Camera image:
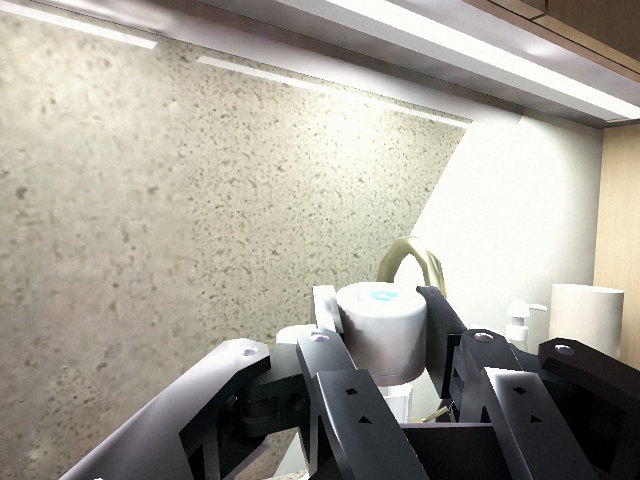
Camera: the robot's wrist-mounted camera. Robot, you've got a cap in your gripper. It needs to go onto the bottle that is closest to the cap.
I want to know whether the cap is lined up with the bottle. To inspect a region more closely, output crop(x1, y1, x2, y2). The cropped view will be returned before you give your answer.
crop(310, 260, 470, 420)
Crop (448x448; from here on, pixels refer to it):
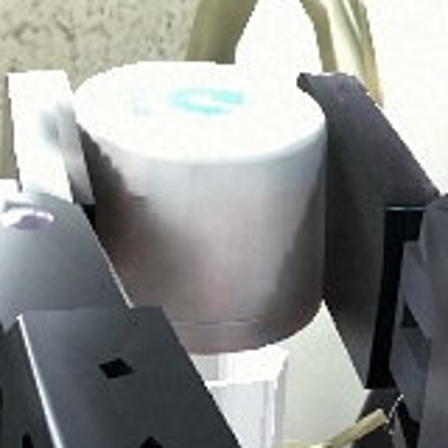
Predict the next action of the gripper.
Tilt the cap's rear end 15° away from the viewer, pivoting on its leading end. Then guide it straight on.
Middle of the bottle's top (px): (178, 349)
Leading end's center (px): (186, 281)
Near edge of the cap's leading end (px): (181, 356)
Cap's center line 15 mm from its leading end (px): (193, 168)
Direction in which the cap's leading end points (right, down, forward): [-0.03, 0.96, 0.27]
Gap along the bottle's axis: 0.85 cm
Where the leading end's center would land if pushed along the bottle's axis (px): (181, 350)
